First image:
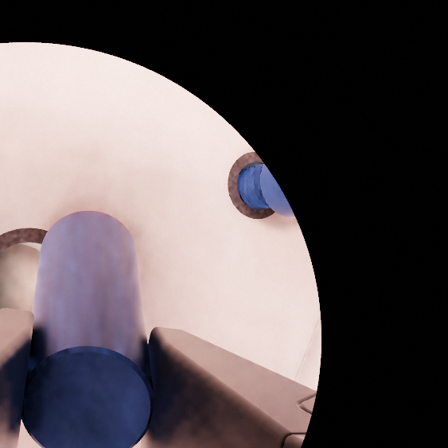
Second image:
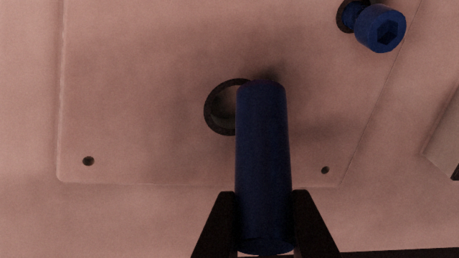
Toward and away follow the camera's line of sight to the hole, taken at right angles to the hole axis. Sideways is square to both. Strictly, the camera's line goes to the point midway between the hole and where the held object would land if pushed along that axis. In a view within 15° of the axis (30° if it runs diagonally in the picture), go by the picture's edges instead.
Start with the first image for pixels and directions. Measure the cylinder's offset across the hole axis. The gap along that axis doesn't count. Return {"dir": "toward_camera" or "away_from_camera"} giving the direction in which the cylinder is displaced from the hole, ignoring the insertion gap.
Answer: {"dir": "away_from_camera"}
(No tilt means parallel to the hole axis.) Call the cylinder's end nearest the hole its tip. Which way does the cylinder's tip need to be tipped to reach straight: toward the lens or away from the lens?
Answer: Toward the lens, by 22°.
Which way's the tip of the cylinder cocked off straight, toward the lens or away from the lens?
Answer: Away
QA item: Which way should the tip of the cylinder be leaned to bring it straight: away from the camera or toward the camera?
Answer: The tip should be leaned 22° toward the camera.
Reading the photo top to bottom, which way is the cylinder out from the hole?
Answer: Toward the top
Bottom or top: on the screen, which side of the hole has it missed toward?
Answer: top
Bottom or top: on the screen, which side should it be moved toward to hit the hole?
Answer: bottom
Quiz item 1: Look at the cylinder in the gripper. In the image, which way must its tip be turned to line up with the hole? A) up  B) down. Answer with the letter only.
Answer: B
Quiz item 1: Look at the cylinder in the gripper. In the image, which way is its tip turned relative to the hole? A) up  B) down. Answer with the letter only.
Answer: A
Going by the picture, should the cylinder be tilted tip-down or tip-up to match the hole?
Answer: tip-down
